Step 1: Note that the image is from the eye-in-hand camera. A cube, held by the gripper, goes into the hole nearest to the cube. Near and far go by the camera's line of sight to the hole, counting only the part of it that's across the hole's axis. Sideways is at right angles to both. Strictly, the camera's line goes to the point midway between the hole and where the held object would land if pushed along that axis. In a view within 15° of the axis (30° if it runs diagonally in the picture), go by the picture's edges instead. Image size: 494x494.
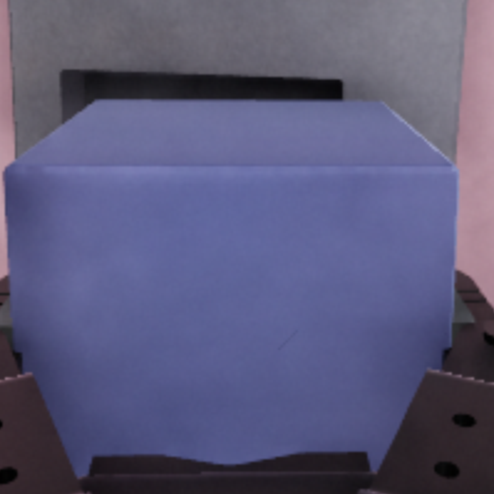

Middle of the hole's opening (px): (199, 220)
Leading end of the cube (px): (239, 247)
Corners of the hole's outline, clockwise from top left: (59, 69), (343, 79), (331, 363), (69, 346)
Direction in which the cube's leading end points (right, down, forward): [-0.03, -0.18, 0.98]
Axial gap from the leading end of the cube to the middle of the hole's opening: 6.3 mm
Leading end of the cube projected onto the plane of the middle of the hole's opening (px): (242, 238)

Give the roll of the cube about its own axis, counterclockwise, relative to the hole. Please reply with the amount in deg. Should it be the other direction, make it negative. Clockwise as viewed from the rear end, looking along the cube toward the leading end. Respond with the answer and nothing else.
+1

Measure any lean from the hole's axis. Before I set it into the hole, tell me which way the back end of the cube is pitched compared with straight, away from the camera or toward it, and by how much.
Toward the camera by 4°

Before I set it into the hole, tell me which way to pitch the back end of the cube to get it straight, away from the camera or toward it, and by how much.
Away from the camera by 4°

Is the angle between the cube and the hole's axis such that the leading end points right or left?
Left

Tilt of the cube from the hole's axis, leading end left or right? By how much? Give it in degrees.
Left, 5 deg

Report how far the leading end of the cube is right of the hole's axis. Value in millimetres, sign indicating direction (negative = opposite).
+11.7

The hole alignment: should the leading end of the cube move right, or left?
Left
